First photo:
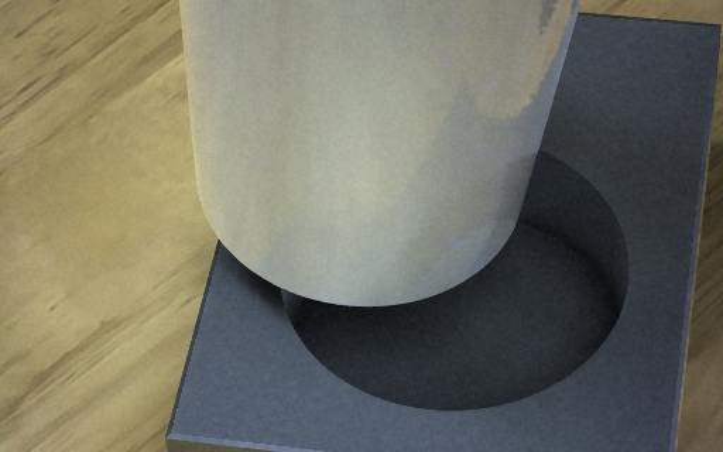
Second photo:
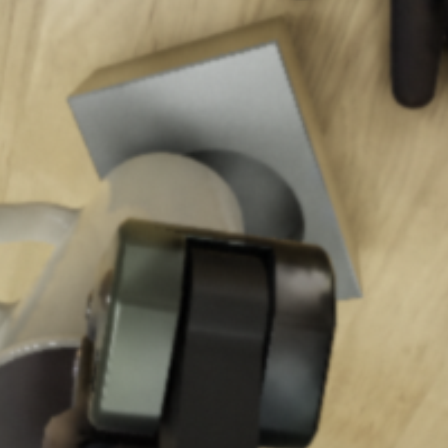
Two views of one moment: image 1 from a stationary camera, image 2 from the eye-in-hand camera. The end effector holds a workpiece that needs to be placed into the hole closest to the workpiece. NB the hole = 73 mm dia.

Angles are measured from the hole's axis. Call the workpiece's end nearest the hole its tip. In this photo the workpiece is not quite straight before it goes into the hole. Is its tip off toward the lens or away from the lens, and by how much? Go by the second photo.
Away from the lens, 5°

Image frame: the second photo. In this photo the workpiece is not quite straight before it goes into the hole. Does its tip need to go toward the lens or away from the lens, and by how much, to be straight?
Toward the lens, 5°

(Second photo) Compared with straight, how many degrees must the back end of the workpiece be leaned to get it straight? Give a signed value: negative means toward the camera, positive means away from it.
+5°

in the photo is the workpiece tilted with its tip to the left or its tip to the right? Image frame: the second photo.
left

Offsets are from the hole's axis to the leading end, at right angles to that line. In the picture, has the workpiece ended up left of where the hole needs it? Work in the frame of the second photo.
Yes
